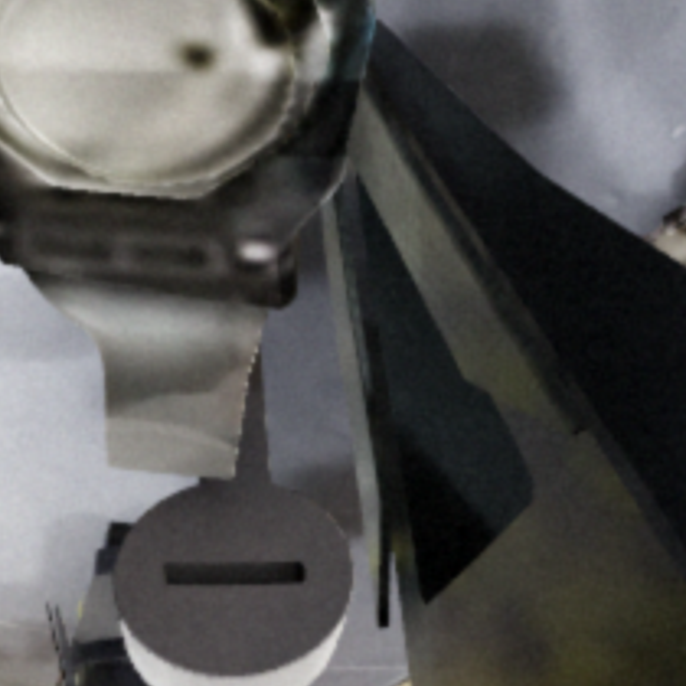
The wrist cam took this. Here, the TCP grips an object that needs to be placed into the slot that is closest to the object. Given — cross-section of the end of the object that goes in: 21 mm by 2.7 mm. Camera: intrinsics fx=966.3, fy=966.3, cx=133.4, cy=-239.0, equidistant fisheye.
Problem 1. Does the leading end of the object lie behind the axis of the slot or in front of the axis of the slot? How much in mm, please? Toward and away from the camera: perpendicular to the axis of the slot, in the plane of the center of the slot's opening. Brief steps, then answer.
Leading end at [170, 470], slot at [234, 574]
Gap along the axis ≈ 7.3 mm
Pushed straight in, it lands at [172, 489]
Its miss has a component of 87.1 px away from the viewer
Scale that way ≈ 5.06 px/mm
Offset = 87.1 / 5.06 = 17.2 mm
Answer: 17.2 mm behind
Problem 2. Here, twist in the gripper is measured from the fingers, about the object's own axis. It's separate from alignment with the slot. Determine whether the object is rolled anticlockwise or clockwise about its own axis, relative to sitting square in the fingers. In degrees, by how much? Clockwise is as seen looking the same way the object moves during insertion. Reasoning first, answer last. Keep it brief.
Across its leading end, its midline runs from [108, 465] to [233, 474]
Square in the fingers, that would run from [107, 473] to [233, 466]
So it's rolled about 9° clockwise
Answer: 9° clockwise
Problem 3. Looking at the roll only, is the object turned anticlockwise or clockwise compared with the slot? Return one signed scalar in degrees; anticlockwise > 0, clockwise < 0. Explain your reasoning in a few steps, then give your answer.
Across its leading end, its midline runs from [108, 465] to [233, 474]
Matched to the slot, that would run from [108, 468] to [233, 470]
So it's rolled about 4° clockwise
Answer: -4
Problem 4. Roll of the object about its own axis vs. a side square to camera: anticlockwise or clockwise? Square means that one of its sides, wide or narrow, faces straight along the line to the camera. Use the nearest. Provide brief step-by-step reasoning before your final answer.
Across its leading end, its midline runs from [108, 465] to [233, 474]
Square to the camera, that would run from [107, 473] to [233, 466]
So it's rolled about 9° clockwise
Answer: Clockwise
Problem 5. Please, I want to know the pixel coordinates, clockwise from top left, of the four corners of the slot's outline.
[163, 562], [305, 560], [306, 583], [161, 584]
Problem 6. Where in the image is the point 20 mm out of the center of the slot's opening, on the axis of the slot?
[236, 528]
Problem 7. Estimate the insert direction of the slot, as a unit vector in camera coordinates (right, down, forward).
[0.06, 0.94, 0.35]
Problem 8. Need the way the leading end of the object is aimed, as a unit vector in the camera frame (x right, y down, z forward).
[0.05, 0.93, 0.35]
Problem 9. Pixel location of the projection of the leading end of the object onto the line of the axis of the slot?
[234, 558]
